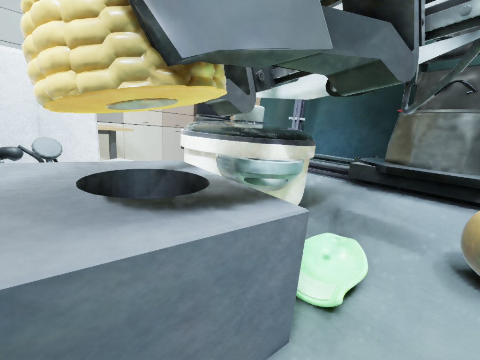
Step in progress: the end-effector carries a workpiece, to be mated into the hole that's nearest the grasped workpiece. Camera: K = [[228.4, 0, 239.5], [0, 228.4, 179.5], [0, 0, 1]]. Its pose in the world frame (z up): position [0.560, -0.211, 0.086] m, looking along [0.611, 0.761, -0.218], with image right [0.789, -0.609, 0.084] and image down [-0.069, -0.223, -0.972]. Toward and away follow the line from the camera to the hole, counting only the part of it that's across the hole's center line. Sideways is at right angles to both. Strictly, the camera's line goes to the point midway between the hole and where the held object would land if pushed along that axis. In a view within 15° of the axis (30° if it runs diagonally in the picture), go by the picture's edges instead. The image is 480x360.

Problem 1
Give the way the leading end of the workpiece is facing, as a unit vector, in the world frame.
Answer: [0.18, -0.11, -0.98]
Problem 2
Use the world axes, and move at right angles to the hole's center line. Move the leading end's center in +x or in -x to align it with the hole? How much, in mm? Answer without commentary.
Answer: 7.3 mm +x
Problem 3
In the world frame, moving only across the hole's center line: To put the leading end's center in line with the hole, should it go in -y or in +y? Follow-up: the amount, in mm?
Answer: 21.9 mm +y
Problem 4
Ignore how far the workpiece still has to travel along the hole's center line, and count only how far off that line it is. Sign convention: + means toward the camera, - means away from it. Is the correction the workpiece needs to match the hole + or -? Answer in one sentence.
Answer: The correction is -.
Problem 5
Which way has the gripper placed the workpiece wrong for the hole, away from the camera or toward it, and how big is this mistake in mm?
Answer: Toward the camera, 23.0 mm.
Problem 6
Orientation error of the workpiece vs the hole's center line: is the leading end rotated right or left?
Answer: right
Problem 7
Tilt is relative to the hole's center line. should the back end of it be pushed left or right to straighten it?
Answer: right
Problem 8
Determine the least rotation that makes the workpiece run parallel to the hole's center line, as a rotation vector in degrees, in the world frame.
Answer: [6, 10, 0]
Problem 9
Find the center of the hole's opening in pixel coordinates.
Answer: (149, 180)
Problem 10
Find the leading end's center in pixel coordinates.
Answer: (145, 104)
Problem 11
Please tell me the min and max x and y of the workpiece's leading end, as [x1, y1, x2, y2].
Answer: [39, 88, 227, 115]
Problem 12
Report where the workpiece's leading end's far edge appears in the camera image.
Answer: (146, 112)
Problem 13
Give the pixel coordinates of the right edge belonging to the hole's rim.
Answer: (208, 179)
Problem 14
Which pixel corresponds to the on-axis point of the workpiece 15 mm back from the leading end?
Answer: (130, 34)
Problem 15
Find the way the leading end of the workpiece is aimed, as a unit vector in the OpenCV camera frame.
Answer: [0.12, 0.96, 0.24]
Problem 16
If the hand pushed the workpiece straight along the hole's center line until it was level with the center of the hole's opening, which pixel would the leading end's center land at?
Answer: (146, 200)
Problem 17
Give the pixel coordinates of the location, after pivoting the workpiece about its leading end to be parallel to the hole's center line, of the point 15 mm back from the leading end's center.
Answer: (145, 34)
